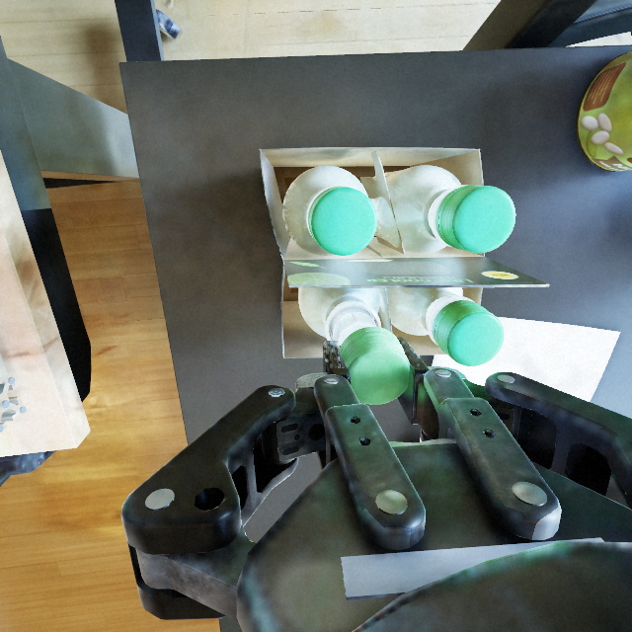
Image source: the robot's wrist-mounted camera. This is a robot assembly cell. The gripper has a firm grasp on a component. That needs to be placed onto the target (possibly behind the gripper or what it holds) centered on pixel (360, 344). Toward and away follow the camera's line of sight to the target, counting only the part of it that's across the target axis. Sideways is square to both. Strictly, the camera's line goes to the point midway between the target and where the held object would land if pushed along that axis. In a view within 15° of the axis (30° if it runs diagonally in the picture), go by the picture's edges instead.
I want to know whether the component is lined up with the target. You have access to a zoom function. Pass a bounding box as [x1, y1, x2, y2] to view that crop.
[310, 300, 410, 400]
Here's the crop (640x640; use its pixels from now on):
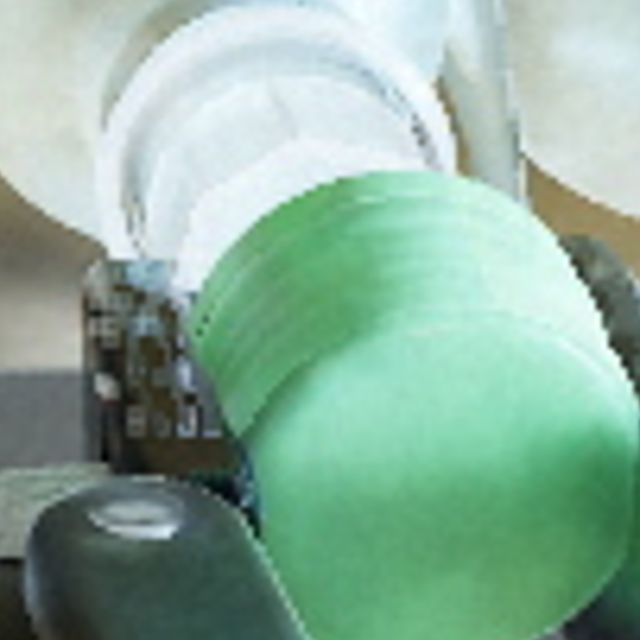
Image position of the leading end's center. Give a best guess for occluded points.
[382, 350]
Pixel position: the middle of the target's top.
[322, 282]
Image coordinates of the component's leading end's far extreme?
[456, 501]
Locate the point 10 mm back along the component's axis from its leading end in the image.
[414, 434]
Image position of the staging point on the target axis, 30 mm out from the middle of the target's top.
[421, 491]
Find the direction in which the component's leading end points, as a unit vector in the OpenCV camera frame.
[-0.07, -0.41, 0.91]
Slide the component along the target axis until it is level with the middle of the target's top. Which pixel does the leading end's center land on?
[364, 312]
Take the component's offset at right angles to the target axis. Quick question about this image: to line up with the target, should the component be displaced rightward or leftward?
It should be displaced leftward.
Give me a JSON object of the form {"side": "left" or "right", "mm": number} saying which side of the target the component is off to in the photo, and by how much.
{"side": "right", "mm": 1.6}
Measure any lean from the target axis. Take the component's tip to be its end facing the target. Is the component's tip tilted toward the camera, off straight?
Yes.
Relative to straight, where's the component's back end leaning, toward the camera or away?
It's leaning away from the camera.
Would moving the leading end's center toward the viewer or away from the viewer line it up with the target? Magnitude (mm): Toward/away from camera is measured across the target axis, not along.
3.2 mm toward
